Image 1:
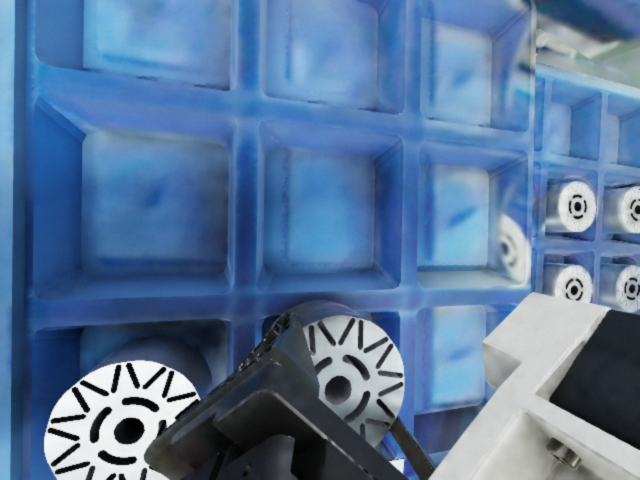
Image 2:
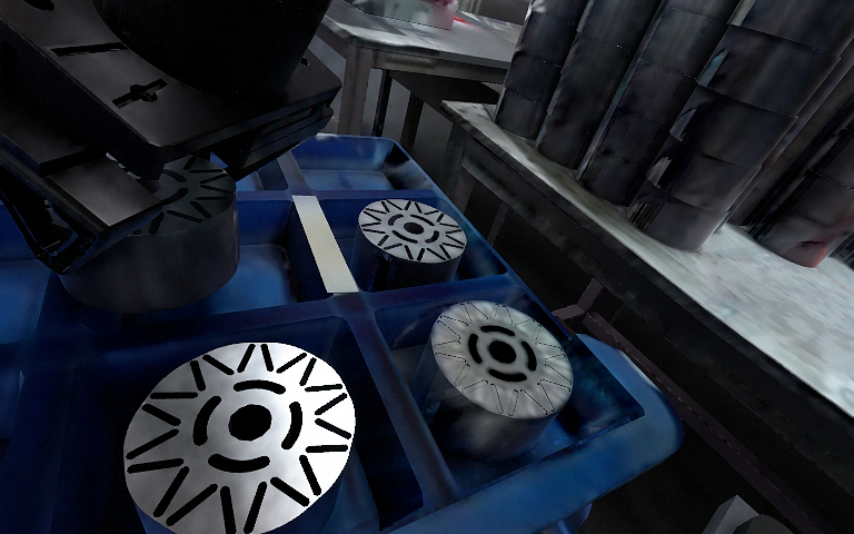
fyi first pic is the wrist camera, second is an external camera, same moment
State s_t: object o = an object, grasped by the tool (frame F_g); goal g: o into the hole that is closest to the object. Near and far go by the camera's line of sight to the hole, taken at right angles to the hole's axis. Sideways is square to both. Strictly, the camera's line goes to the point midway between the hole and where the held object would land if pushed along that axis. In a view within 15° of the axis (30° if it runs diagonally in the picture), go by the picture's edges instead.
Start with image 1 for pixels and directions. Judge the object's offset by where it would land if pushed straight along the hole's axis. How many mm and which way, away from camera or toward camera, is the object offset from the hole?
28 mm toward the camera.
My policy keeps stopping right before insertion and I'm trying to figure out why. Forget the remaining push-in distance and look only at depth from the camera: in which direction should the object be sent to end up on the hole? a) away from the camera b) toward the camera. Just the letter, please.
a
